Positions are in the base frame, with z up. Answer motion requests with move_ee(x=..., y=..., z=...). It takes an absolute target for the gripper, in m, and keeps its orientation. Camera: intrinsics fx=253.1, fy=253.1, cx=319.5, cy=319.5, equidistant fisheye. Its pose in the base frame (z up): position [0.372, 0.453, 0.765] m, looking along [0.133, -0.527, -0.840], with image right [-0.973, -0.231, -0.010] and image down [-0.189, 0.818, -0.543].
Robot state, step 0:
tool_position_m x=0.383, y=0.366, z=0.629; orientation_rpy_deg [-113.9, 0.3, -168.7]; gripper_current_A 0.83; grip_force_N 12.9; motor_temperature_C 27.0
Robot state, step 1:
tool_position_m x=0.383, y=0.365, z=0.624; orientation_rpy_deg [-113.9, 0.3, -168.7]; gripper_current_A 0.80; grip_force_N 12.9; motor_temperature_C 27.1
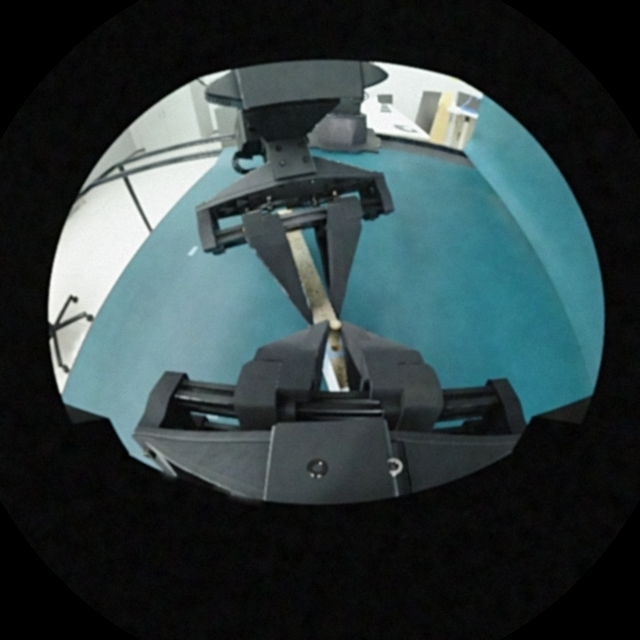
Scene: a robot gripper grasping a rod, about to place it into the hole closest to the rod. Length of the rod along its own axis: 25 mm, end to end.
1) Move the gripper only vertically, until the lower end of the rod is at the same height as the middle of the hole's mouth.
move_ee(x=0.383, y=0.365, z=0.618)
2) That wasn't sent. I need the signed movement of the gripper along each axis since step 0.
x=0.000, y=-0.001, z=-0.005
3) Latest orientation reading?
[-113.9, 0.3, -168.7]
